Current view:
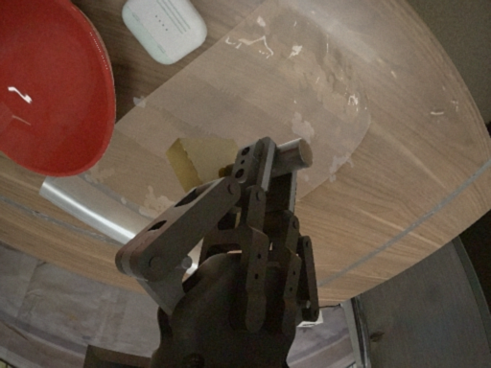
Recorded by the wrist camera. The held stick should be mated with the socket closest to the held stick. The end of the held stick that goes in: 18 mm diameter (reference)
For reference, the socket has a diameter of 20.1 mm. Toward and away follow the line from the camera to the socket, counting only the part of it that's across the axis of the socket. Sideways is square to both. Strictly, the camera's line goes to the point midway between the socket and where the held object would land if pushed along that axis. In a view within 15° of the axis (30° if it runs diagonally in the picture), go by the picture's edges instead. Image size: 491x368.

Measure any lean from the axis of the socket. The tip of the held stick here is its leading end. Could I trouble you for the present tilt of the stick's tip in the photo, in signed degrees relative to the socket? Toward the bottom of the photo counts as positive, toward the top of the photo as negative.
-15°
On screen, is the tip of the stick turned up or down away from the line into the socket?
up
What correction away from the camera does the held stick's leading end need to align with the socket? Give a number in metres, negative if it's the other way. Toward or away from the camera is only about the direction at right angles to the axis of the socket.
0.000
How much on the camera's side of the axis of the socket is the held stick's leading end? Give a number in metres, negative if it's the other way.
0.000
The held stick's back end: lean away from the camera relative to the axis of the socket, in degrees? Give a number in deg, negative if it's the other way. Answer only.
-12
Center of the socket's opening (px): [228, 178]
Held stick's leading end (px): [232, 176]
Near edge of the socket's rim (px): [222, 183]
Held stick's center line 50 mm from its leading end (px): [290, 157]
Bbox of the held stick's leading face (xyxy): [223, 164, 240, 188]
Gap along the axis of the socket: 0.004 m
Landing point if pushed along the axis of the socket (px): [228, 179]
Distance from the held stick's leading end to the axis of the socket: 0.000 m
